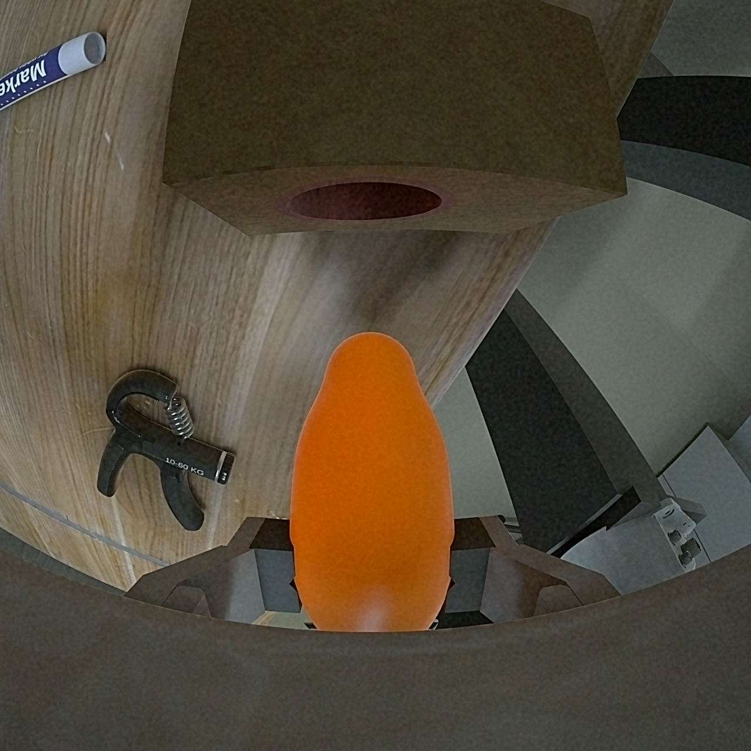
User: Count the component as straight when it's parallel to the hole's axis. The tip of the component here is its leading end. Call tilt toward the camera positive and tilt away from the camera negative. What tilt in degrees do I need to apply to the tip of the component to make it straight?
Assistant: +23°

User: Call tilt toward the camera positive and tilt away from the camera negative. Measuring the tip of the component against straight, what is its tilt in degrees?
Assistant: -23°
